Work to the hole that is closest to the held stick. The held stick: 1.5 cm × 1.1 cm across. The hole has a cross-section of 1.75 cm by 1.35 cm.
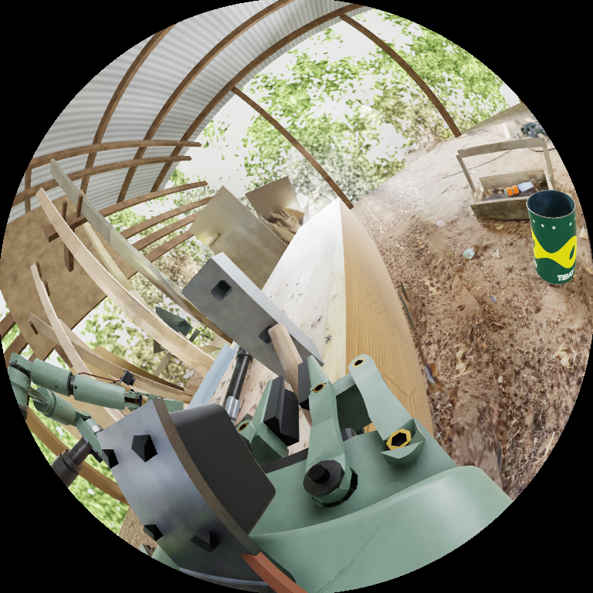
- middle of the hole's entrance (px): x=268, y=334
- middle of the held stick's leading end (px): x=276, y=329
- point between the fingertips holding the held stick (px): x=298, y=382
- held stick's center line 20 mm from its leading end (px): x=284, y=345
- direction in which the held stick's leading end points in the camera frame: [-0.37, -0.59, 0.72]
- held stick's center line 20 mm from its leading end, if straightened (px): x=278, y=339
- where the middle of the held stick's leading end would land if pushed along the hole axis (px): x=276, y=327
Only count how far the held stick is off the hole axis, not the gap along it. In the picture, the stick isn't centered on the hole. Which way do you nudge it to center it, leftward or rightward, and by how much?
Leftward, 7.9 mm
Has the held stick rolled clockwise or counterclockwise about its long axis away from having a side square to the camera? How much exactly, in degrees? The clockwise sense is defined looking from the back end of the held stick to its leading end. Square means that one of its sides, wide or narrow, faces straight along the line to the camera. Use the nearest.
14.5° counterclockwise
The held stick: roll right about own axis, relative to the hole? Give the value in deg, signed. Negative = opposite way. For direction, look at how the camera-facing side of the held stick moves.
8.8
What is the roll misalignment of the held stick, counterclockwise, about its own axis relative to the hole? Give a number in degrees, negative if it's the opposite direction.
-8.8
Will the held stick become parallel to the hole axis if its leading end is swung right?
yes
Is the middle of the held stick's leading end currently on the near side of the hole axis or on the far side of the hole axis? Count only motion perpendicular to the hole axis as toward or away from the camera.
near side
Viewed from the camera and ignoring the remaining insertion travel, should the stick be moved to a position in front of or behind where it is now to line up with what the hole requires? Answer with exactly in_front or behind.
behind
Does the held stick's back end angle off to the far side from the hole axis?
yes
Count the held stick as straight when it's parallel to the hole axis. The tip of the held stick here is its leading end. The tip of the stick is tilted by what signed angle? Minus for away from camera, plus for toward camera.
+21.7°
